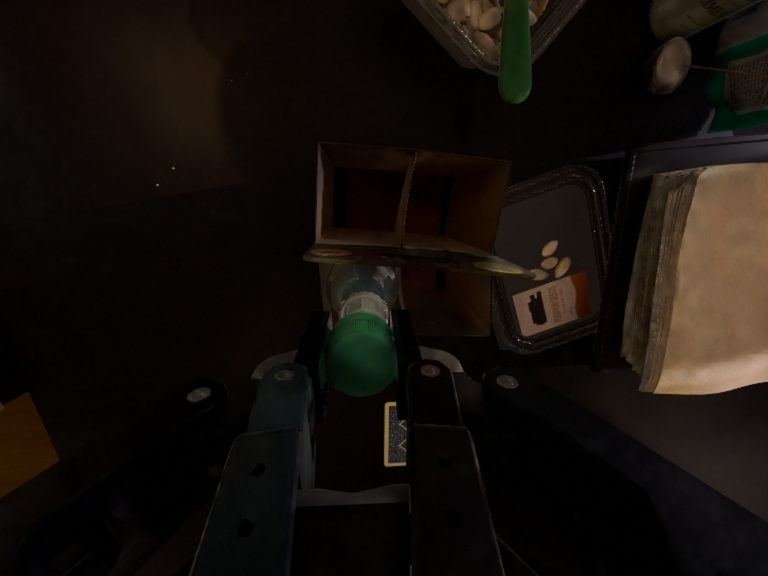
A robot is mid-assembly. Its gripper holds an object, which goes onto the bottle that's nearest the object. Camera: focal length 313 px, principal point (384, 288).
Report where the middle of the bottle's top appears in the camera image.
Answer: (364, 328)
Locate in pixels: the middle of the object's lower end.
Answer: (361, 341)
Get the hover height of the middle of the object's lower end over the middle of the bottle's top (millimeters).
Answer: 22.5 mm
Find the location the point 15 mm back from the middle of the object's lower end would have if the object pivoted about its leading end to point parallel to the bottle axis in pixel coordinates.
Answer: (362, 360)
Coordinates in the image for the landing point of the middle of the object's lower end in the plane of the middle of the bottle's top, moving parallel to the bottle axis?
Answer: (360, 320)
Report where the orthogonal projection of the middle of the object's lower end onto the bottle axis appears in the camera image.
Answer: (366, 350)
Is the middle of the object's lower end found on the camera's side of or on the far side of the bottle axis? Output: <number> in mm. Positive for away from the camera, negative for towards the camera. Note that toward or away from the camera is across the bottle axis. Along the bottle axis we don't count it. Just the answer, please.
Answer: -4.2
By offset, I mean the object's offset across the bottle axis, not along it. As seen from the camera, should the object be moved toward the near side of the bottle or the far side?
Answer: far
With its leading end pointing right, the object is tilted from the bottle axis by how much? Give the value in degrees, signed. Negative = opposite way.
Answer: 1
